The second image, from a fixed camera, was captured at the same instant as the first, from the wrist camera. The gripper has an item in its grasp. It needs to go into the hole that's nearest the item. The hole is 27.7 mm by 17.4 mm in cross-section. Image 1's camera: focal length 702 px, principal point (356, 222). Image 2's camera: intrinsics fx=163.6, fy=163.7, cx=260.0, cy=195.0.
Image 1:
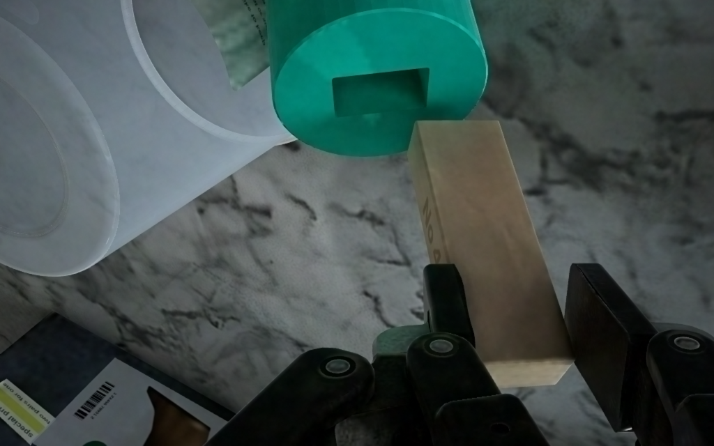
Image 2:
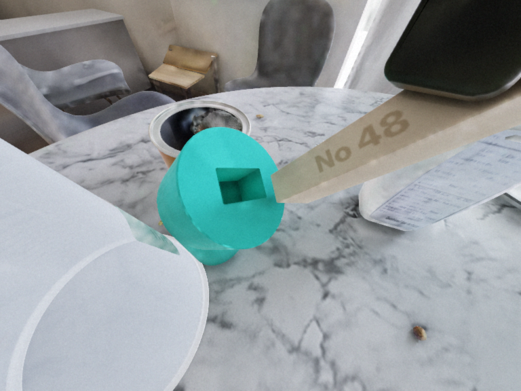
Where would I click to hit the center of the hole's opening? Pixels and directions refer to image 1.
(380, 93)
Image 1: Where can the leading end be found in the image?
(451, 136)
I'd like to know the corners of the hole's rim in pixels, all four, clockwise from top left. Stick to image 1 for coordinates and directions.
(331, 78), (429, 67), (426, 107), (335, 117)
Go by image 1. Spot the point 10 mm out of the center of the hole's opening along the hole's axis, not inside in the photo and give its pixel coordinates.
(385, 120)
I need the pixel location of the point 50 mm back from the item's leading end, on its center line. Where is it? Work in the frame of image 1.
(490, 281)
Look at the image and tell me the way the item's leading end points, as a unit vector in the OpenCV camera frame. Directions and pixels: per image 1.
[-0.12, -0.80, 0.59]
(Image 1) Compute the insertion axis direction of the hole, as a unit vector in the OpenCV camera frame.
[-0.12, -0.85, 0.51]
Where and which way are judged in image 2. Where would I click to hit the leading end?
(289, 190)
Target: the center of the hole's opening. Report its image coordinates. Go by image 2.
(243, 184)
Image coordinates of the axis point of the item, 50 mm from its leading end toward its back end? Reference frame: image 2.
(409, 132)
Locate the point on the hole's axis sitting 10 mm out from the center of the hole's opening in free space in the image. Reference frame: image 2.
(256, 177)
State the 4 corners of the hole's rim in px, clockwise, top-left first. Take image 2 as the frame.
(215, 167), (259, 168), (267, 197), (223, 204)
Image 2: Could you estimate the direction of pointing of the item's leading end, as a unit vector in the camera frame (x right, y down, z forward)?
[-0.62, 0.34, 0.71]
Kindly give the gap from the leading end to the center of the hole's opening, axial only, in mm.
12 mm
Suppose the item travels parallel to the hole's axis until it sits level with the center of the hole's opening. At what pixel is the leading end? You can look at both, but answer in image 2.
(273, 195)
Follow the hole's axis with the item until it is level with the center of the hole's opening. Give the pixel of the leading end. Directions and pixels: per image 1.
(444, 104)
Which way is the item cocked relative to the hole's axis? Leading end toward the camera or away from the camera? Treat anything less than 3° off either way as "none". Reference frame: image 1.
Away
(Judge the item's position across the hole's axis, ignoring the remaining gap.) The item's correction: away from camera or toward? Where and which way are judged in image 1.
Toward the camera.
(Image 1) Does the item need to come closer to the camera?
Yes.
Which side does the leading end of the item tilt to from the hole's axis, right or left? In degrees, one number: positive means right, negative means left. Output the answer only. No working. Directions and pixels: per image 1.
-1.1
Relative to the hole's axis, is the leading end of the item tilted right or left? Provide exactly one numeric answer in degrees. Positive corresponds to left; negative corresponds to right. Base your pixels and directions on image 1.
+1.1
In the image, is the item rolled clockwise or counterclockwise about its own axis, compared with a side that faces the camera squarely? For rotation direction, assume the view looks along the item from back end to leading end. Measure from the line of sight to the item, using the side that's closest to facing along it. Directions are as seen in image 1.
Clockwise
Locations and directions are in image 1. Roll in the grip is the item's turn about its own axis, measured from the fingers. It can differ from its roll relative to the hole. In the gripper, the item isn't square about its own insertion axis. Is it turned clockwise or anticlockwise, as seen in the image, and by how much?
clockwise, 7.4°
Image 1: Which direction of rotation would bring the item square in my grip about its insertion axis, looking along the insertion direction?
Counterclockwise
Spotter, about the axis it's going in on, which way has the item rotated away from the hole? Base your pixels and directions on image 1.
Clockwise
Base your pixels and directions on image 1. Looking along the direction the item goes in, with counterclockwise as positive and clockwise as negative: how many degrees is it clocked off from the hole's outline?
-8.8°
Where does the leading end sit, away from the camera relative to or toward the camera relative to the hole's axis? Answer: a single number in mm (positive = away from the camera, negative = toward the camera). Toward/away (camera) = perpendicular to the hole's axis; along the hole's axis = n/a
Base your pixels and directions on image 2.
+17
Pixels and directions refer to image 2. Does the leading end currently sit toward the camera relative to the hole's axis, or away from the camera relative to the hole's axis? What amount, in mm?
Away, 17 mm
